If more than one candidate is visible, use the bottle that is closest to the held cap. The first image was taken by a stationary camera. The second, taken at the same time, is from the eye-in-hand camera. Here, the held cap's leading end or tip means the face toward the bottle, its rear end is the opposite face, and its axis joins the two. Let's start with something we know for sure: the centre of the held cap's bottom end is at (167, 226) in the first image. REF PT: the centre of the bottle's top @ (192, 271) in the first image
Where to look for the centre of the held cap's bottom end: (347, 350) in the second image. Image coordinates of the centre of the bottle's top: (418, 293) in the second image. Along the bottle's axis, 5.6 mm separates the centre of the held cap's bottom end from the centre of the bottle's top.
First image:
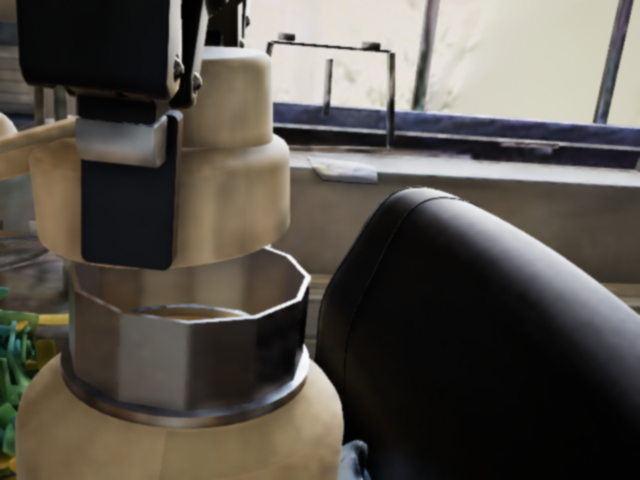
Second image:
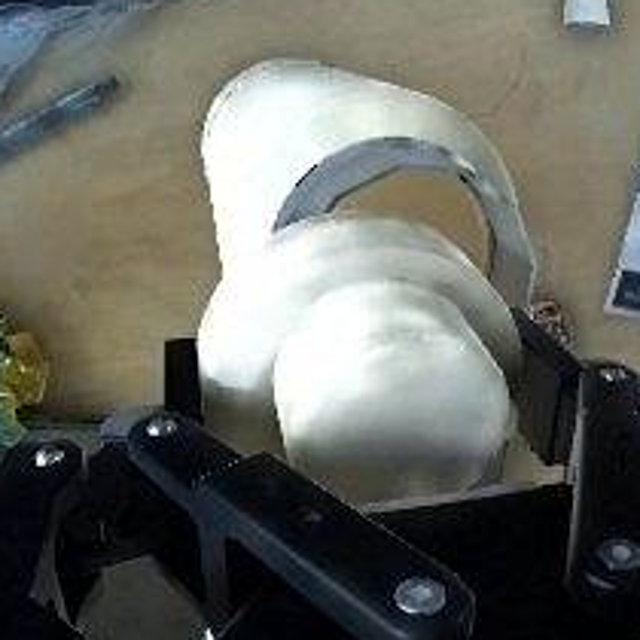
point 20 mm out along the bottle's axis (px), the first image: (195, 199)
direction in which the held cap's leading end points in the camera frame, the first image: [-0.01, 0.95, 0.32]
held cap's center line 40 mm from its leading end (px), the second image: (388, 456)
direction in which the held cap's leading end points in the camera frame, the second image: [-0.04, -0.45, 0.89]
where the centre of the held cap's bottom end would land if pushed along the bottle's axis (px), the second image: (342, 341)
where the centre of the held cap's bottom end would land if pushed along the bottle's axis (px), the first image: (166, 244)

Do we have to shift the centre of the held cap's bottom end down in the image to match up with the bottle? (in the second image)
no

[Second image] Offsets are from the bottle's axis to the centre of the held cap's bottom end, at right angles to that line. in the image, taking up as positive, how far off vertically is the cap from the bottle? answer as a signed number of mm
-12.0 mm

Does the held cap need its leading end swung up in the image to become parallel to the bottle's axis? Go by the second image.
no
